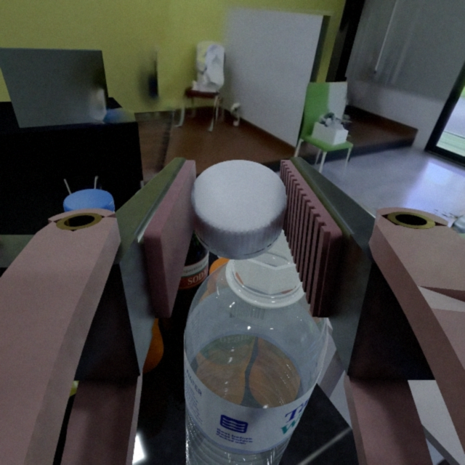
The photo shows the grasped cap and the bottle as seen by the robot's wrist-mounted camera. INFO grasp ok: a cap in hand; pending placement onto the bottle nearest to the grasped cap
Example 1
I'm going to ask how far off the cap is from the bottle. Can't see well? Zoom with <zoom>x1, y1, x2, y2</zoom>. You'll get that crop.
<zoom>160, 140, 400, 380</zoom>
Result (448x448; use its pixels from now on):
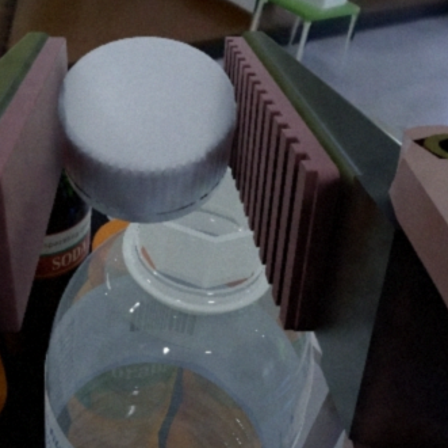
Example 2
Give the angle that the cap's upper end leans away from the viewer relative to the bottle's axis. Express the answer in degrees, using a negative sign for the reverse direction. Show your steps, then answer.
If it were straight, the cap would be seen about 56° from end-on
It's seen about 37° from end-on
Its upper end leans 56 - 37 = 19° toward the viewer, so its bottom points away from the viewer
=> -19
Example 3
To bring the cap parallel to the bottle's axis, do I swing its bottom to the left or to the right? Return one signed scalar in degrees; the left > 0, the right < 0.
2
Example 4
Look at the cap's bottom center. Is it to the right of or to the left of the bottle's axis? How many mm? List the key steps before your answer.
Bottom at [145, 151], bottle at [209, 197]
Gap along the axis ≈ 8.1 mm
Pushed straight on, it lands at [141, 186]
Its miss has a component of 68.3 px to the left
Scale that way ≈ 5.24 px/mm
Offset = 68.3 / 5.24 = 13.0 mm
=> 13.0 mm left
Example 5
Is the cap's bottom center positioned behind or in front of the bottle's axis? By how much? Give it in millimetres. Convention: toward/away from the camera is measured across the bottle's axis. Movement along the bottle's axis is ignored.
0.0 mm
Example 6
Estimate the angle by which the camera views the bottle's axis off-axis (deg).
53
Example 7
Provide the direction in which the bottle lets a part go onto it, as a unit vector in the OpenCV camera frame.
[-0.08, 0.81, 0.59]
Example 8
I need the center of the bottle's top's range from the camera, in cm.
11.1 cm
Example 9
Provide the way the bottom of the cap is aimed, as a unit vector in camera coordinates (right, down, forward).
[0.01, 0.57, 0.82]
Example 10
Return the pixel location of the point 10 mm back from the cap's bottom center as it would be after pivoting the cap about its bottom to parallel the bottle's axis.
[151, 104]
